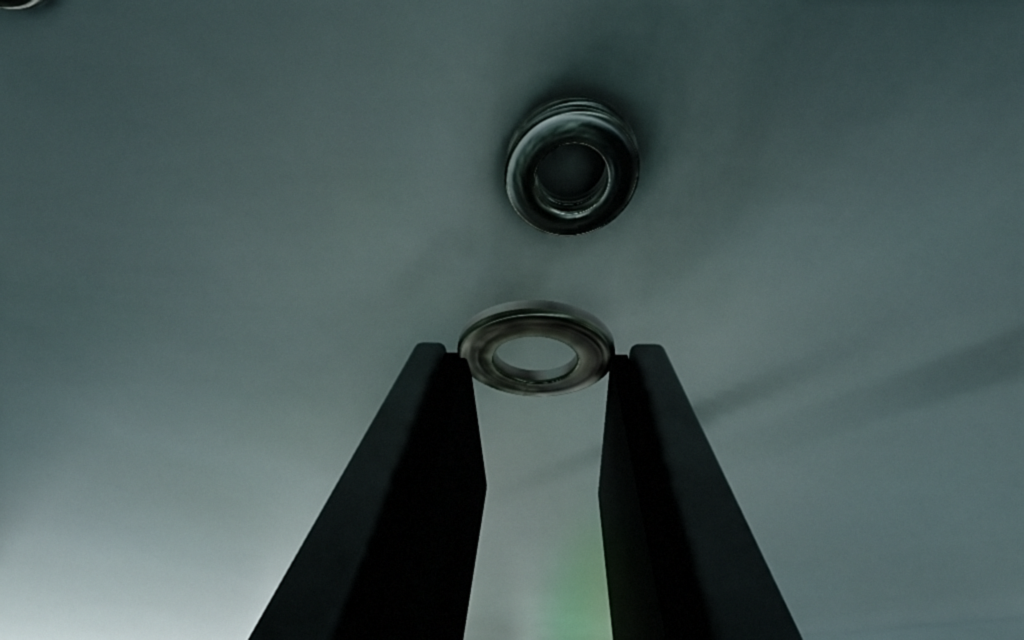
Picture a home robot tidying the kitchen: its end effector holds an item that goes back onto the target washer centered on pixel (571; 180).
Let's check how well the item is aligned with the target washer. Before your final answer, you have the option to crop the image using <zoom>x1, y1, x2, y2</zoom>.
<zoom>390, 0, 810, 420</zoom>
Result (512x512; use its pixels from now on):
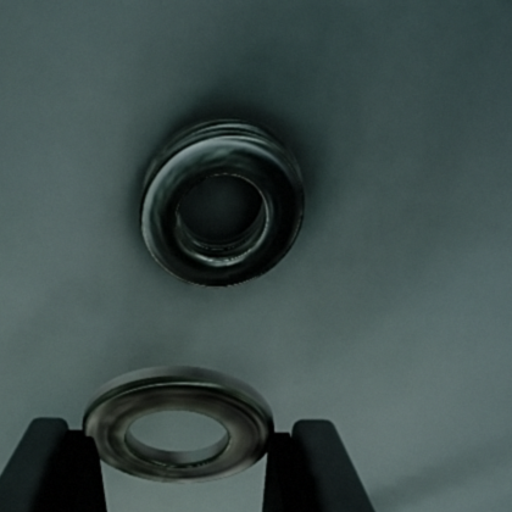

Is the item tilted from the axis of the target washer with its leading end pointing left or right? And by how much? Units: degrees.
right, 2 deg

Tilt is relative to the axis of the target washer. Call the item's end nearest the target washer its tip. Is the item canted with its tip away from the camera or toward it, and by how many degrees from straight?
Tip toward the camera, 7°

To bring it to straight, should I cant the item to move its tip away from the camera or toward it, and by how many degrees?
Tip away from the camera, 7°

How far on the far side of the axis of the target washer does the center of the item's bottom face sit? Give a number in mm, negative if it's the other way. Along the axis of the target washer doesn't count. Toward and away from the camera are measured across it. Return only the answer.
11.2

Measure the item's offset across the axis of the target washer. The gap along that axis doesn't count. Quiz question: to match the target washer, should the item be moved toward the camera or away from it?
Toward it
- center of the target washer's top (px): (221, 220)
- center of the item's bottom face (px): (177, 424)
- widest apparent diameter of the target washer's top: 170 px
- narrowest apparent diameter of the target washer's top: 152 px
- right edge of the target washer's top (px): (306, 213)
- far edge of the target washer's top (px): (221, 290)
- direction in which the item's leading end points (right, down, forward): [0.06, -0.79, 0.61]
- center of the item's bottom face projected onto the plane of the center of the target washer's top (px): (178, 301)
